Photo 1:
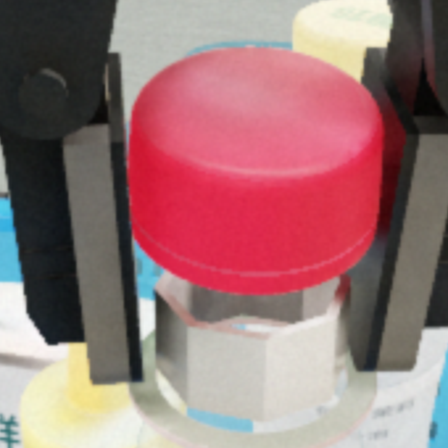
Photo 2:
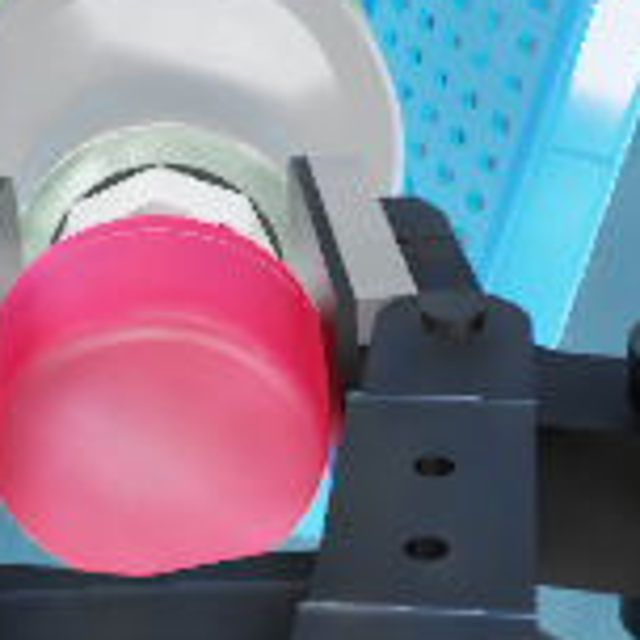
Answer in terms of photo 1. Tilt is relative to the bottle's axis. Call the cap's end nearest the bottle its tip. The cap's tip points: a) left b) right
a
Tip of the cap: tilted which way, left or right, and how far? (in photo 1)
2° to the left
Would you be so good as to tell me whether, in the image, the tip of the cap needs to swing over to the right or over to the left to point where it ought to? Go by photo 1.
It needs to swing 2° over to the right.
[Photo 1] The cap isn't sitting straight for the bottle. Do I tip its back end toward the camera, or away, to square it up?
Away
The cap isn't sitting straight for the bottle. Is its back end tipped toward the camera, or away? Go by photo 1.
Toward
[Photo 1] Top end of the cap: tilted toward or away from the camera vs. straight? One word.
toward
